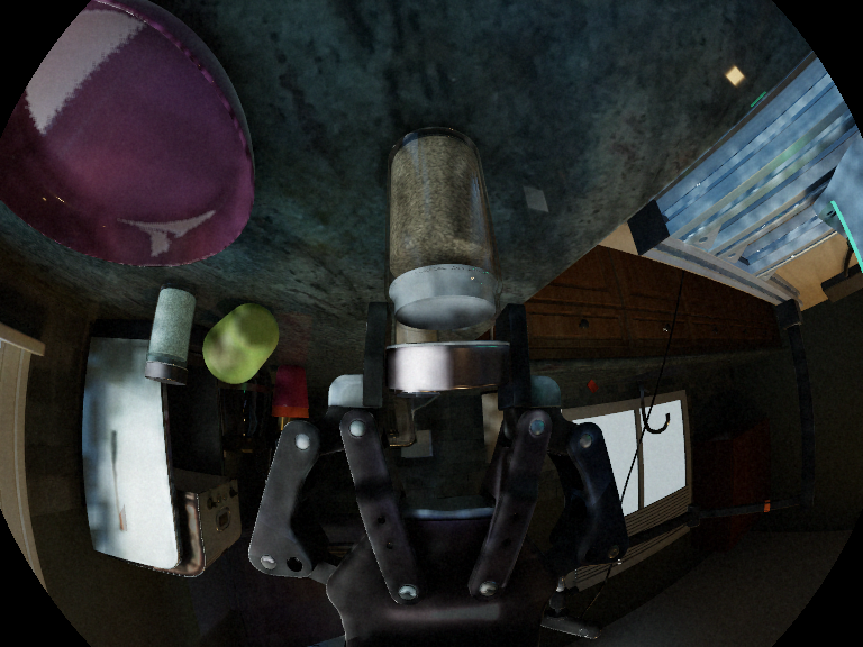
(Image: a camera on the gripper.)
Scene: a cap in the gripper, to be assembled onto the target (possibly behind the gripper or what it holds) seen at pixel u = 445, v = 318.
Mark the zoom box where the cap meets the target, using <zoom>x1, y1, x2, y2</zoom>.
<zoom>330, 210, 540, 420</zoom>
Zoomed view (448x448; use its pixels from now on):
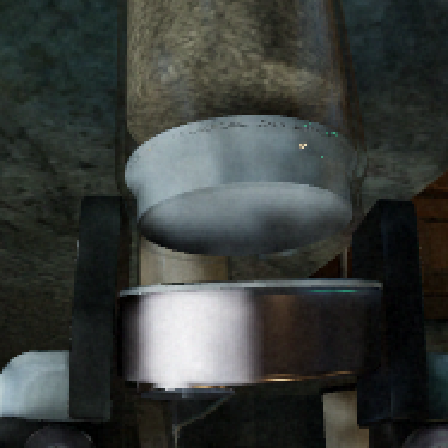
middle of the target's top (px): (246, 230)
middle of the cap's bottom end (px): (250, 288)
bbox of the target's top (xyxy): [126, 185, 362, 263]
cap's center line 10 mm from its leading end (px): (251, 347)
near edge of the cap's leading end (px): (248, 278)
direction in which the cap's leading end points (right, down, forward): [-0.03, -0.99, 0.12]
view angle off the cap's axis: 86.8°
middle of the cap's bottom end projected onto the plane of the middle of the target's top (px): (247, 236)
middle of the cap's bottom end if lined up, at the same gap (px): (249, 283)
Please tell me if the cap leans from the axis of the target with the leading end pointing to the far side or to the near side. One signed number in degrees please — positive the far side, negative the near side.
-10.8
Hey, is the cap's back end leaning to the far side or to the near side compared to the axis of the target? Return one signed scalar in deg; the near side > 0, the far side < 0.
-10.8
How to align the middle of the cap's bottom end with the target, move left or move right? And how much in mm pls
0 mm
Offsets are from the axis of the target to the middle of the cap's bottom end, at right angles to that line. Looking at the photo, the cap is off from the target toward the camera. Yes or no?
No
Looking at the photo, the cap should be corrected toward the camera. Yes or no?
Yes
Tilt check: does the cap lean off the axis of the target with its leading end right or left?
right
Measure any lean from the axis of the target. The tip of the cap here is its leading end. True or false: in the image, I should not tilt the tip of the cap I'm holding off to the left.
False
